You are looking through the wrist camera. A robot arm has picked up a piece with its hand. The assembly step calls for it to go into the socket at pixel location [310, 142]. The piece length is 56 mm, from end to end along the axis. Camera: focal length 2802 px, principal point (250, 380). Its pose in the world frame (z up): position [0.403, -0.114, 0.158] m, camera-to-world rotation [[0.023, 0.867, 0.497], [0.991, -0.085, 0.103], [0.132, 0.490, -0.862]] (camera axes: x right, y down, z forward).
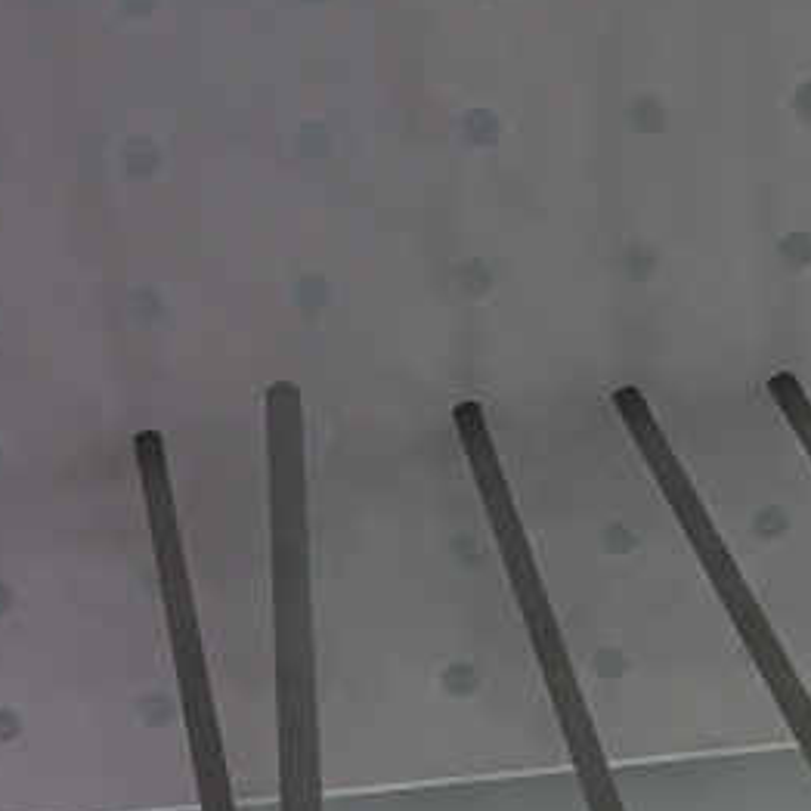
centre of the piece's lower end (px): (283, 387)
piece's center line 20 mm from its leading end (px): (297, 715)
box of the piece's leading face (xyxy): [264, 373, 301, 400]
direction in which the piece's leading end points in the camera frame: [-0.02, -0.68, 0.74]
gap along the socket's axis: 33 mm
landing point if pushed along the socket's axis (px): (201, 103)

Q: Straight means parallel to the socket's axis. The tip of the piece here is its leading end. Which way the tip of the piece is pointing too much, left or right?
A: It points too much to the right.

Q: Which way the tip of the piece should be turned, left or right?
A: It should be turned to the left.

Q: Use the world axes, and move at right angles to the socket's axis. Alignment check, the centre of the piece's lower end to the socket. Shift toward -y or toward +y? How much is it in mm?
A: +y, 6 mm

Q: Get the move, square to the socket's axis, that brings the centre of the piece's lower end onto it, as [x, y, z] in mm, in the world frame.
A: [2.9, 6.2, 0.0]

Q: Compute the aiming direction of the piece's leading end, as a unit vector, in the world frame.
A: [-0.22, 0.11, -0.97]

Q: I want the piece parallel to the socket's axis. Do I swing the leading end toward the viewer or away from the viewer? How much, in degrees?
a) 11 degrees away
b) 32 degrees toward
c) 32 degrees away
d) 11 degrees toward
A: a

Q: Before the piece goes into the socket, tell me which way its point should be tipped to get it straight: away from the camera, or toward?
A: Away

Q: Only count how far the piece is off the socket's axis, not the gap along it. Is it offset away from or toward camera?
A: Toward
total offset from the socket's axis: 7 mm
